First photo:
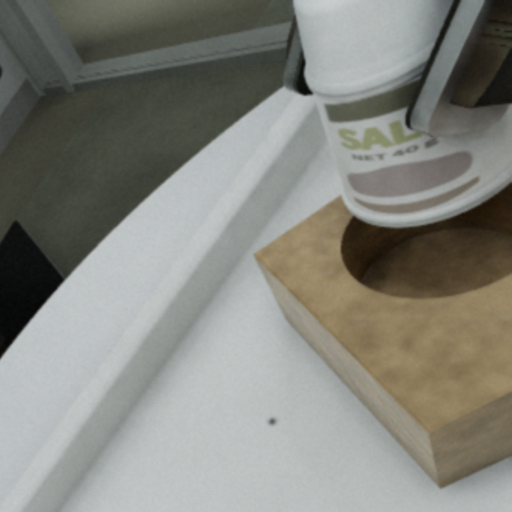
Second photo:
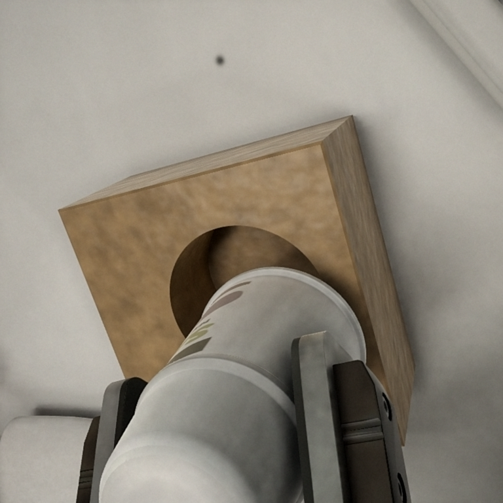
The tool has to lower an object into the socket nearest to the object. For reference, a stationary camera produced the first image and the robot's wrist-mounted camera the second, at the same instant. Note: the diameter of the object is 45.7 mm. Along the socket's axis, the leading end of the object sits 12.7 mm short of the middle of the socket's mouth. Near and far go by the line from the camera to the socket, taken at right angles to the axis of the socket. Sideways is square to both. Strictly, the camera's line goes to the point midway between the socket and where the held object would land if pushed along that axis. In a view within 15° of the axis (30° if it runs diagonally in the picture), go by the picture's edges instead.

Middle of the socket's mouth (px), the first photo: (436, 229)
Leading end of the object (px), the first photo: (430, 164)
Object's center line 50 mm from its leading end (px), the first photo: (384, 23)
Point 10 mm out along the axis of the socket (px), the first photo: (433, 207)
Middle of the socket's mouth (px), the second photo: (246, 306)
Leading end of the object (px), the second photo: (280, 347)
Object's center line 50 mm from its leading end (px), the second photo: (216, 452)
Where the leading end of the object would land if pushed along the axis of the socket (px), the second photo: (292, 326)
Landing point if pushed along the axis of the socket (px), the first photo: (433, 193)
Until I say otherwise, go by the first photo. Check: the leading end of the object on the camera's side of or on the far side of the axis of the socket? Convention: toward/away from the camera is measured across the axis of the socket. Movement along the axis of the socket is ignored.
Far side
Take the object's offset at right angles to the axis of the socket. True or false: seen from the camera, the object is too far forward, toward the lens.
False
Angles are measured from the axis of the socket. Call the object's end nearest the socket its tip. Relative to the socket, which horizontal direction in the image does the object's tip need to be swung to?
Left
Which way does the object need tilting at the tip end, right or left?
Left
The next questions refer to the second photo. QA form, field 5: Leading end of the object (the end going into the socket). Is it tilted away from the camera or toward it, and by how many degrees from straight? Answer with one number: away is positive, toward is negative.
6°
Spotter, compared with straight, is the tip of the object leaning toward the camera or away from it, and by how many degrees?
Away from the camera, 6°
